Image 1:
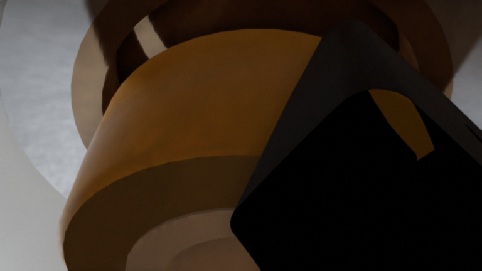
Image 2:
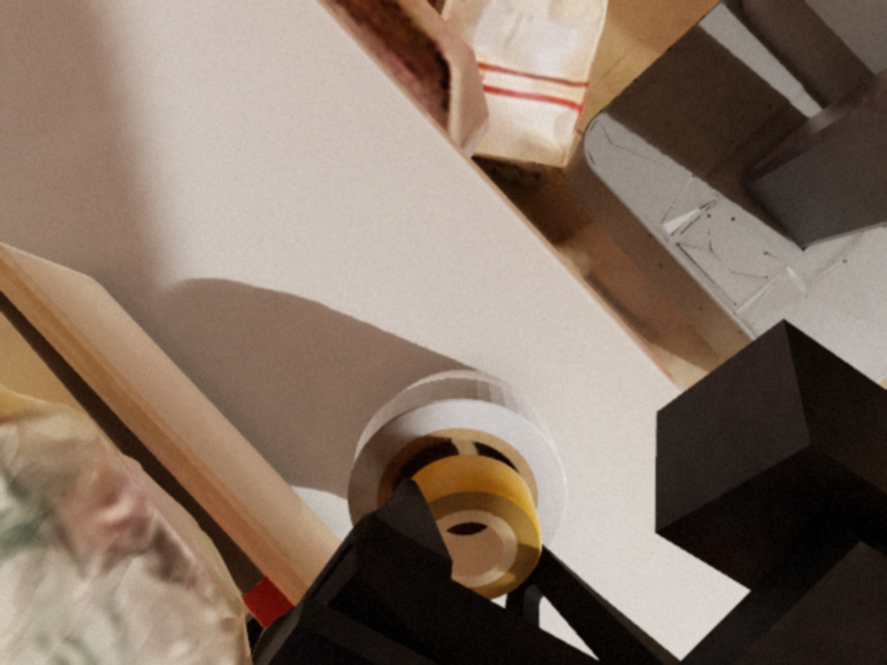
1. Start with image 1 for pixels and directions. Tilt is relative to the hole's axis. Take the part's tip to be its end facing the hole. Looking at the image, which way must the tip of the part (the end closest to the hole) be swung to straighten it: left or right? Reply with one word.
left
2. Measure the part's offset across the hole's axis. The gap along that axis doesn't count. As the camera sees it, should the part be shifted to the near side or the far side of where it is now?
the near side
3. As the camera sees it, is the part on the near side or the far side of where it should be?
the far side
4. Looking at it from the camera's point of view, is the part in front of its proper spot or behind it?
behind
